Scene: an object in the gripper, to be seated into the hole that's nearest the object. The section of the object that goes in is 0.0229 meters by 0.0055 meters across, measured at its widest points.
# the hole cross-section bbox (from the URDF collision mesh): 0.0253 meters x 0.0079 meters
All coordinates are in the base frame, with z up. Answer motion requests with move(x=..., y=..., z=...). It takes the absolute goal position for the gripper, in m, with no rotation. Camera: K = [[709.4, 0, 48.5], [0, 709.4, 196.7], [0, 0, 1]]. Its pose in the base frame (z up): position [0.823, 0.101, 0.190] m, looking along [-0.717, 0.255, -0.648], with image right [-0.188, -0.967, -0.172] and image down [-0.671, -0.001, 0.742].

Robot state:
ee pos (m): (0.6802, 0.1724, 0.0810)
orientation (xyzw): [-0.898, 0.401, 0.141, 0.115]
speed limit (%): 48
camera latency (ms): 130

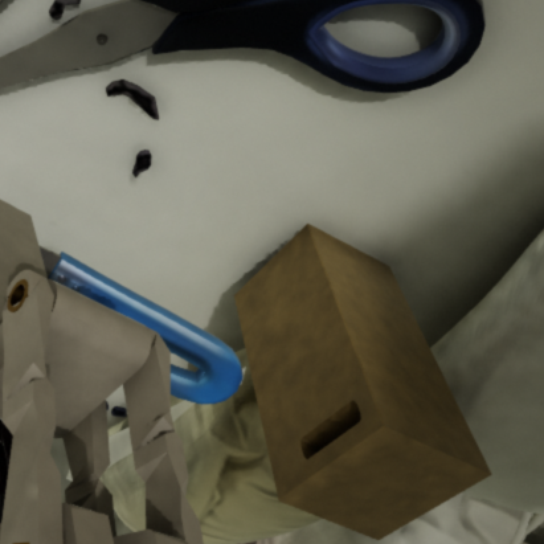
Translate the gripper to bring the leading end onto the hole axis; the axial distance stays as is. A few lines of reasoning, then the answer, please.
Now at (0.6802, 0.1724, 0.0810)
Move by (0.0018, -0.0014, 0.0019)
x: 0.6802 + 0.0018 = 0.6820
y: 0.1724 - 0.0014 = 0.1710
z: 0.0810 + 0.0019 = 0.0829
Final answer: move(x=0.6820, y=0.1710, z=0.0829)
